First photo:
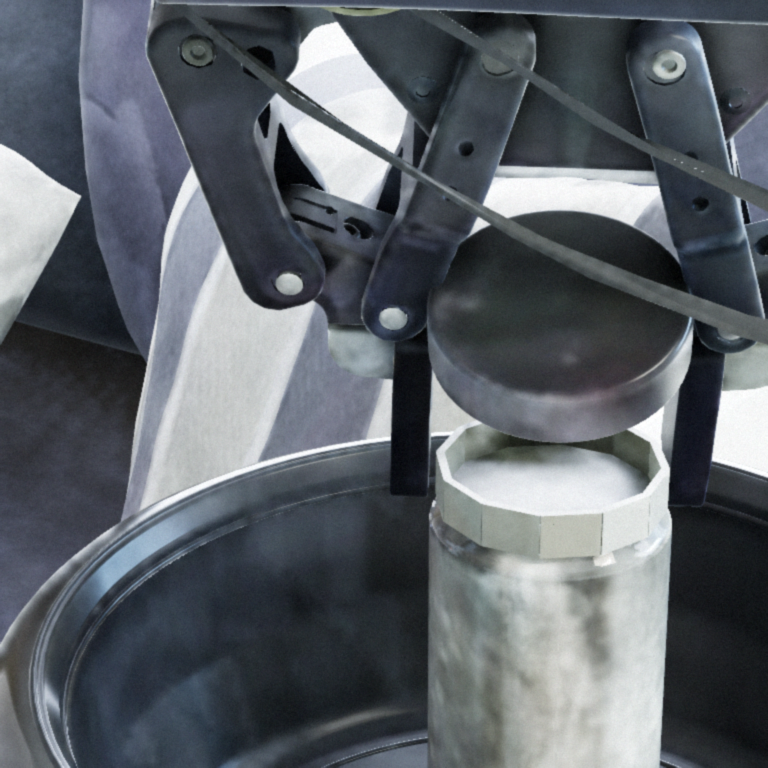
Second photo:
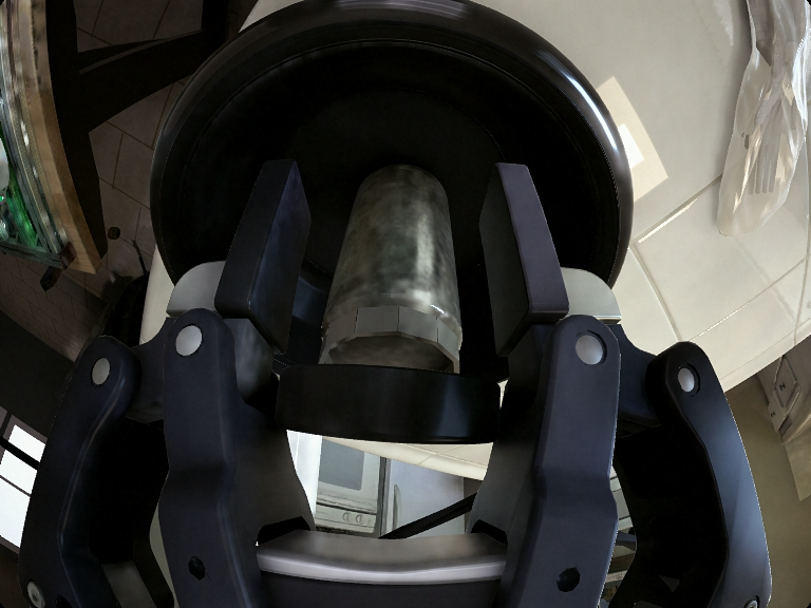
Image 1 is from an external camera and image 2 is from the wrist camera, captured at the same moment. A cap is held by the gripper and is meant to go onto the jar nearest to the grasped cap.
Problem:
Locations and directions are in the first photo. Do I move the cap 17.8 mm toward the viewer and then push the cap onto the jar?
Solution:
Not yet. Tilt the cap's tail end 22.0° away from the viewer, pivoting on its leading end. Then make that move, and push it straight on.
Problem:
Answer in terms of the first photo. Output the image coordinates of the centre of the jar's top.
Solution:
(552, 459)
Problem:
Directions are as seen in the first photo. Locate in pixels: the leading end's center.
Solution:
(559, 344)
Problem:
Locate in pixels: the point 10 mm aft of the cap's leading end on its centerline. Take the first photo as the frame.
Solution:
(560, 303)
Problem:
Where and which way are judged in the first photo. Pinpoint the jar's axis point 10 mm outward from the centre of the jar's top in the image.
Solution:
(554, 406)
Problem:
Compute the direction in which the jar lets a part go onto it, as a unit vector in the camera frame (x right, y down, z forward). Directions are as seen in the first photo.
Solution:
[0.00, 0.90, 0.44]
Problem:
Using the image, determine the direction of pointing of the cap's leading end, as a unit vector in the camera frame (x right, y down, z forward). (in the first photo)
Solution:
[0.04, 0.67, 0.74]
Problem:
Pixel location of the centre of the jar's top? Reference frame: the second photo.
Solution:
(389, 375)
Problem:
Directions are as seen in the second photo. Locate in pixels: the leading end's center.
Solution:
(389, 384)
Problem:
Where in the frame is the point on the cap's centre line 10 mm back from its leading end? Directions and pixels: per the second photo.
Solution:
(386, 433)
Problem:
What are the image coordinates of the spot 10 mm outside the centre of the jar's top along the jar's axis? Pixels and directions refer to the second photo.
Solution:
(386, 408)
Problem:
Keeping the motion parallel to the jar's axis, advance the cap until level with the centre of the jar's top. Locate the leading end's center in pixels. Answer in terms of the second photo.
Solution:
(393, 335)
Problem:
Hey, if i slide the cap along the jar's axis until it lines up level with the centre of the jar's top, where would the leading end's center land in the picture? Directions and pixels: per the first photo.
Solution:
(557, 412)
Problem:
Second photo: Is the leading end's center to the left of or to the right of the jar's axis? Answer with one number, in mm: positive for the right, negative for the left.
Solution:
0.4
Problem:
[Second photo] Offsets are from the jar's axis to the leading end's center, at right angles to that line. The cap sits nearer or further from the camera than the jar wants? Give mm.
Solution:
Nearer, 17.8 mm.
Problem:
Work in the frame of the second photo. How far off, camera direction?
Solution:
17.8 mm too close to the camera.
